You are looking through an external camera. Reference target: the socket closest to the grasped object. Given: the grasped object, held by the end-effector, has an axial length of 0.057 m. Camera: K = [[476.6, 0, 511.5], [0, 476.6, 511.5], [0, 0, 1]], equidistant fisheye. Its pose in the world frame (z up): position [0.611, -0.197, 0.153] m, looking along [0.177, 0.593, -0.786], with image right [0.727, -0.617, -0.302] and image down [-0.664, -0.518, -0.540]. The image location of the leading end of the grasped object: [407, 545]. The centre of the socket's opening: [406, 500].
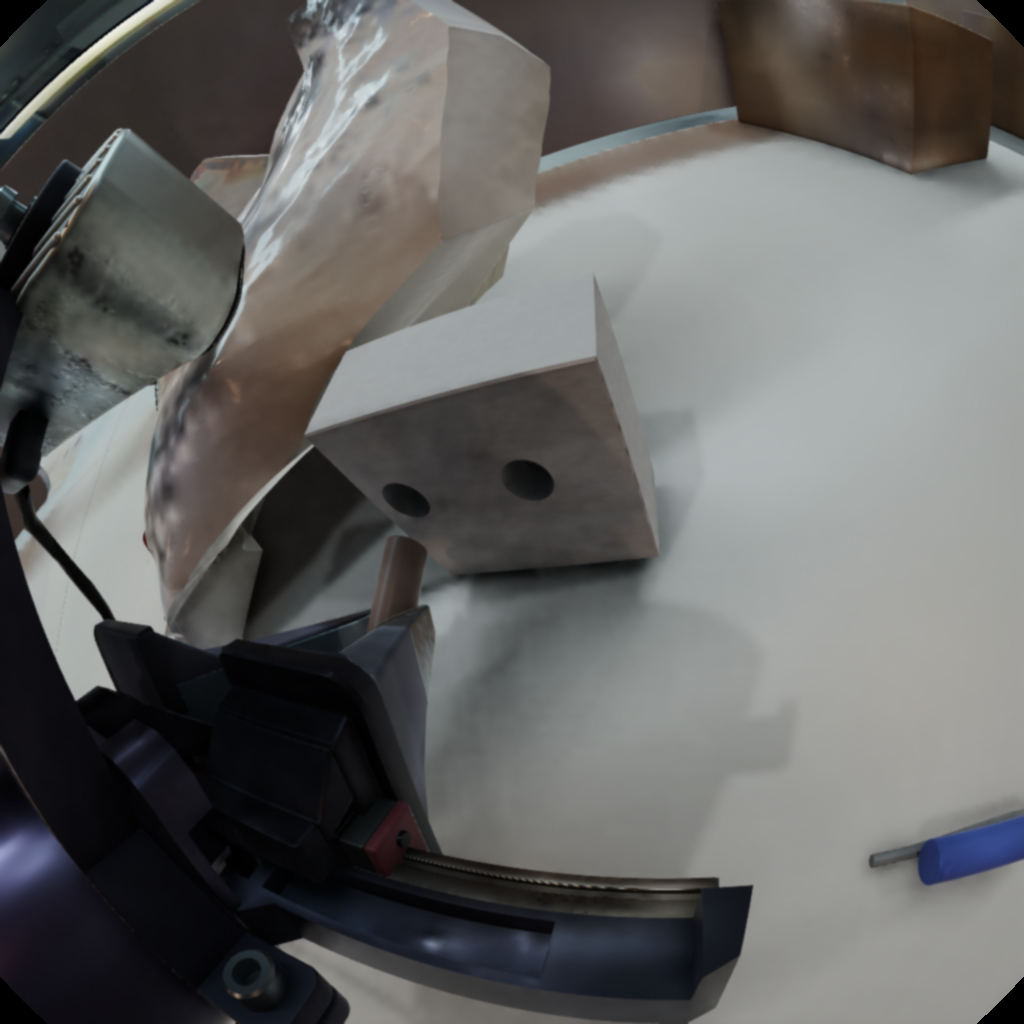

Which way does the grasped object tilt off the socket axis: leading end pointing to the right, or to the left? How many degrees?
Left, 2°
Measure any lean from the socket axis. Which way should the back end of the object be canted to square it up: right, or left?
It should be canted left.
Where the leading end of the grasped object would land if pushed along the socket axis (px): [413, 519]
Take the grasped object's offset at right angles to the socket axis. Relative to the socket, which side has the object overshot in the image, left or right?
Right
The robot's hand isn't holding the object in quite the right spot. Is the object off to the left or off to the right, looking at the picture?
It's off to the right.
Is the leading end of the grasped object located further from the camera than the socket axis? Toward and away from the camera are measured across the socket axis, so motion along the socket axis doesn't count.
Yes
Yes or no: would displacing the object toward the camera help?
Yes
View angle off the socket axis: 59°
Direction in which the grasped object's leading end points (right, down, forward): [0.09, -0.88, 0.47]
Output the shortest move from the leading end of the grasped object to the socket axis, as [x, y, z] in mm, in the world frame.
[1.9, -2.1, 10.5]
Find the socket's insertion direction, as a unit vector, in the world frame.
[0.73, 0.68, 0.00]
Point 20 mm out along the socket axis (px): [391, 559]
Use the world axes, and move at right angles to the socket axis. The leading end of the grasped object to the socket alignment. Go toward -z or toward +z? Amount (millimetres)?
+z, 10.5 mm
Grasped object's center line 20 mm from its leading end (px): [395, 606]
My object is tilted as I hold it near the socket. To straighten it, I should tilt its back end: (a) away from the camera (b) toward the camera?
b
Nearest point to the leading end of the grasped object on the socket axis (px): [399, 528]
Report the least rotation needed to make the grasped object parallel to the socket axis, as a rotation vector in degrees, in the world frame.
[-3, 3, 0]
